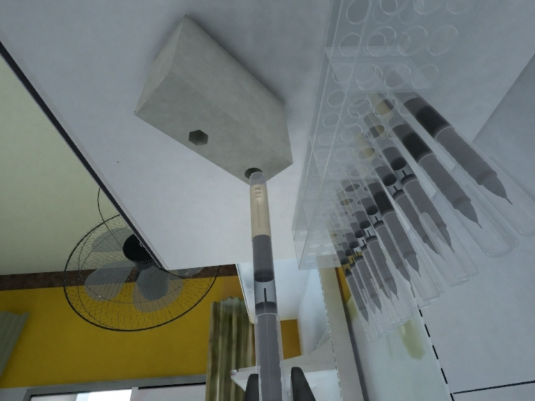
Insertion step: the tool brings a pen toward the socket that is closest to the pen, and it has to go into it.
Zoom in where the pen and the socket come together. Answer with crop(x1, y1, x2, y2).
crop(210, 130, 310, 230)
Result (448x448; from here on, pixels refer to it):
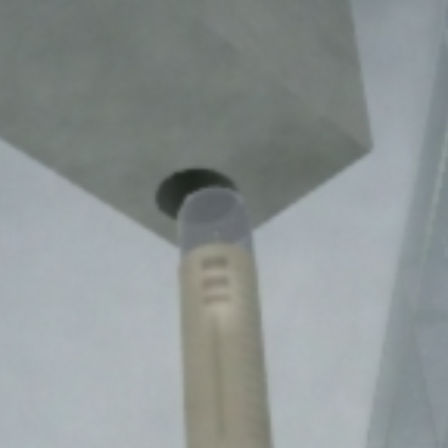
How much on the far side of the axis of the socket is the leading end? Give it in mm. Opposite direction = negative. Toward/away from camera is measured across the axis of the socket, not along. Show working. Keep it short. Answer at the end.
Leading end at x=213, y=204, socket at x=197, y=197
Gap along the axis ≈ 9.0 mm
Pushed straight in, it lands at x=210, y=155
Its miss has a component of 40.9 px toward the camera
Scale that way ≈ 4.99 px/mm
Offset = 40.9 / 4.99 = 8.2 mm
Final answer: -8.2
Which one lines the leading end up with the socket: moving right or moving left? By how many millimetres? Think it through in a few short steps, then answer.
Leading end at x=213, y=204, socket at x=197, y=197
Gap along the axis ≈ 9.0 mm
Pushed straight in, it lands at x=210, y=155
Its miss has a component of 15.7 px right
Scale that way ≈ 7.14 px/mm
Offset = 15.7 / 7.14 = 2.2 mm
Final answer: left, 2.2 mm
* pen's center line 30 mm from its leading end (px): x=225, y=392
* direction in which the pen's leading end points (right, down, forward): [-0.07, -0.79, 0.60]
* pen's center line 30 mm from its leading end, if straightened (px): x=223, y=392
